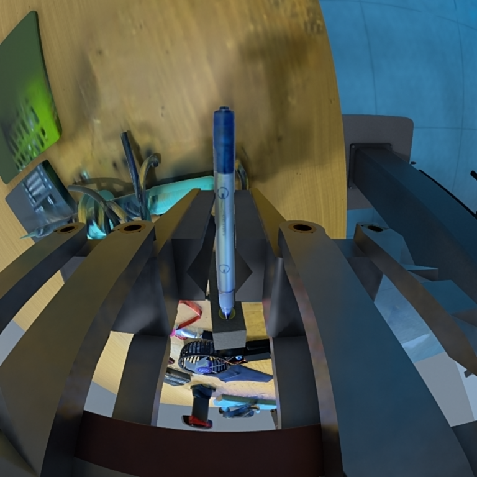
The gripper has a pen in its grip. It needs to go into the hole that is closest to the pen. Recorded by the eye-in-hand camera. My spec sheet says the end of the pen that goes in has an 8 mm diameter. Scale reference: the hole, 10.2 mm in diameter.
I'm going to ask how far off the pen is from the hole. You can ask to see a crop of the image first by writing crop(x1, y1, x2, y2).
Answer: crop(200, 270, 300, 370)
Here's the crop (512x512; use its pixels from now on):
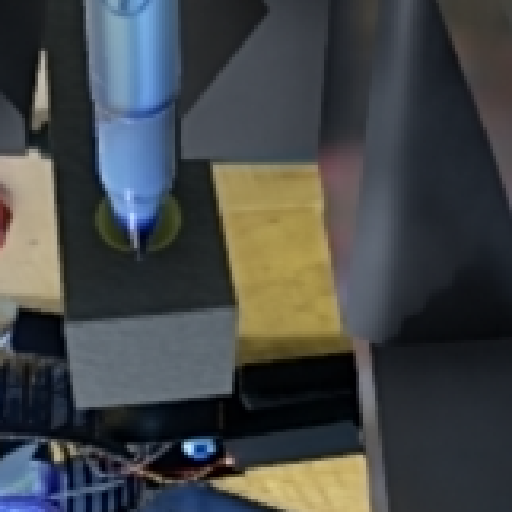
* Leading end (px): (140, 258)
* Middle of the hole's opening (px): (138, 217)
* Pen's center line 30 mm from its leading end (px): (135, 79)
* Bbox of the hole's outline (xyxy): [100, 187, 177, 249]
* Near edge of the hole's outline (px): (139, 249)
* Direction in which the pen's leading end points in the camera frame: [-0.01, 0.89, 0.46]
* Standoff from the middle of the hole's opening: 0.1 mm
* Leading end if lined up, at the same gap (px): (138, 217)
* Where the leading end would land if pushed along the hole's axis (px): (140, 259)
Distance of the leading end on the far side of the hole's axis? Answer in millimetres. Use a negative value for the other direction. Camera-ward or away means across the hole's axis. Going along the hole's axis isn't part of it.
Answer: -6.6
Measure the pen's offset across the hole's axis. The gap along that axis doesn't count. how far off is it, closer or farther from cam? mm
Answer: closer, 6.6 mm
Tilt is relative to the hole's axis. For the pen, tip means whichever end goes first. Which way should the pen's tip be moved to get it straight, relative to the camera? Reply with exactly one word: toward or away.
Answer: away
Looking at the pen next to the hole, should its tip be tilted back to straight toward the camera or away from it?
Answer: Its tip should be tilted back away from the camera.
